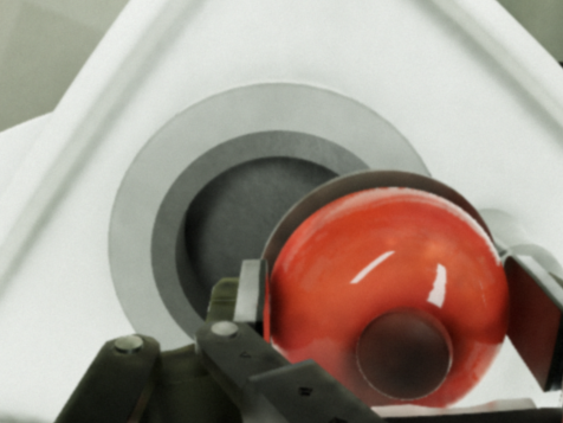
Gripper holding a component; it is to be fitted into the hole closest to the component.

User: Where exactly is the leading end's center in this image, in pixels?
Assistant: [379, 287]

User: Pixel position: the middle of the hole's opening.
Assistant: [278, 258]

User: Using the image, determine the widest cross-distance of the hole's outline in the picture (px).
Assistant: 205 px

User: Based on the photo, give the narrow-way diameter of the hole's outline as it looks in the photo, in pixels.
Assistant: 192 px

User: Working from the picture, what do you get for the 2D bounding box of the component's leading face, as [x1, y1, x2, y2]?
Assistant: [256, 167, 495, 390]

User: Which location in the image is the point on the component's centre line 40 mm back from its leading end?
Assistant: [405, 357]

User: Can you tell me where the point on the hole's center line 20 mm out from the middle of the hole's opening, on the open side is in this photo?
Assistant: [279, 279]

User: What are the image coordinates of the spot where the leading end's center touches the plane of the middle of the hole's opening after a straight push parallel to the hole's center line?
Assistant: [358, 241]

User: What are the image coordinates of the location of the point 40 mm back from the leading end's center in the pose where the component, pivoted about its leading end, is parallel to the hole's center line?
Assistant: [409, 353]

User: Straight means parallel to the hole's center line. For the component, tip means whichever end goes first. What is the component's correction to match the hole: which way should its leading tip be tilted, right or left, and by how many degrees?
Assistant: Left, 2 degrees

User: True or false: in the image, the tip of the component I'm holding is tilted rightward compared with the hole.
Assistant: True

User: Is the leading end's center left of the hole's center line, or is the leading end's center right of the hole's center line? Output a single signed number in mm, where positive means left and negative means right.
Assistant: -29.6

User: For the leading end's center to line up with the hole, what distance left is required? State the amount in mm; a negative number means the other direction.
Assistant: 29.6
